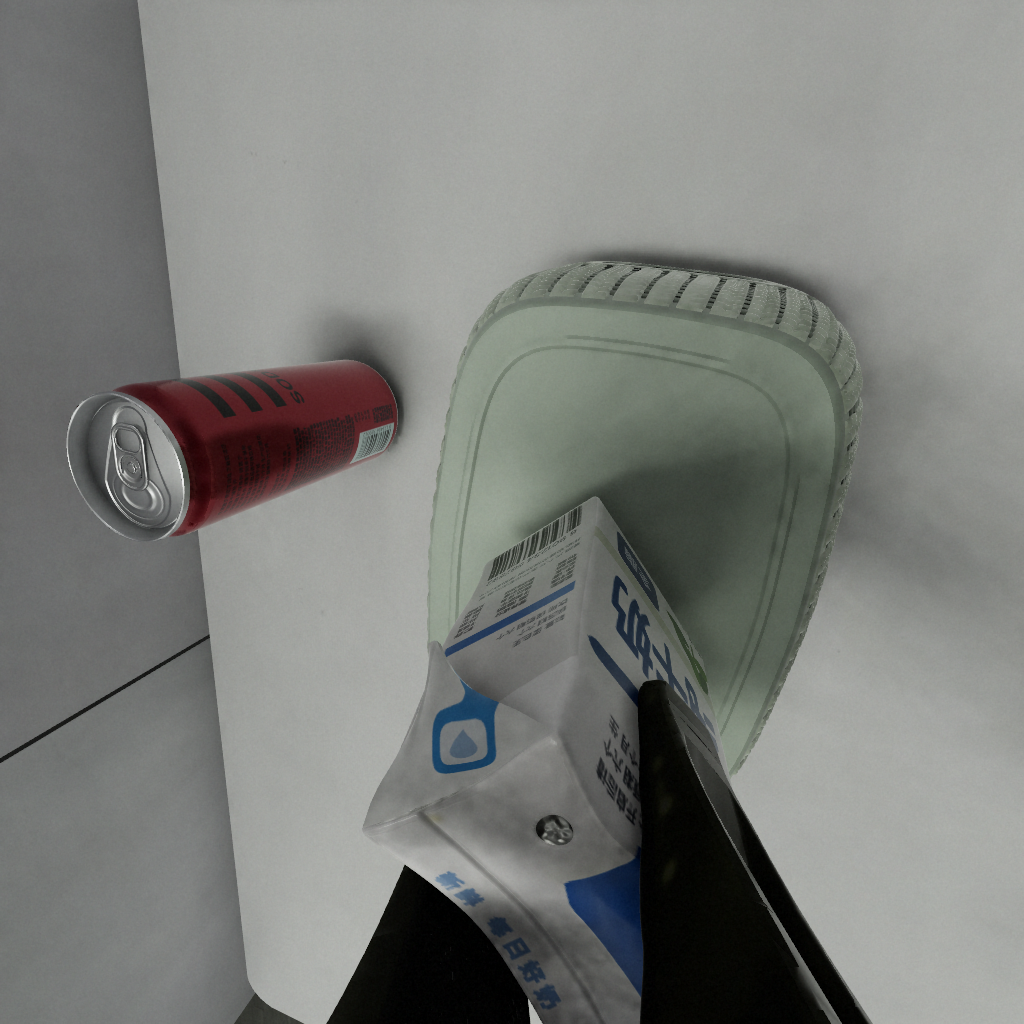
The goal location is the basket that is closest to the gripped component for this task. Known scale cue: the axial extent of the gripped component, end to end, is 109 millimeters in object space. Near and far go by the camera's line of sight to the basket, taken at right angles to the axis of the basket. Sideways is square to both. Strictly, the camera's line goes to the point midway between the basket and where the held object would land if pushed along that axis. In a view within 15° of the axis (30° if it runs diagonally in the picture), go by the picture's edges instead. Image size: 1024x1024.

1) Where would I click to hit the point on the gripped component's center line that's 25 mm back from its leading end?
[589, 649]

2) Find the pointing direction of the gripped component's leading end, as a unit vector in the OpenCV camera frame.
[0.17, -0.34, 0.92]

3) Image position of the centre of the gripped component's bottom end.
[593, 606]

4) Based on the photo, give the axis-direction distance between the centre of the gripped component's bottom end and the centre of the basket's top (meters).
0.0160

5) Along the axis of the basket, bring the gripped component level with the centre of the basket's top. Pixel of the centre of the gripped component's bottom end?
[603, 586]

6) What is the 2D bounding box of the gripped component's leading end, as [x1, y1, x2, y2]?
[484, 493, 703, 704]

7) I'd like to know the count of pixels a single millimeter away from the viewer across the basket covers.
2.6

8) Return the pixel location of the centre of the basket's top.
[597, 582]
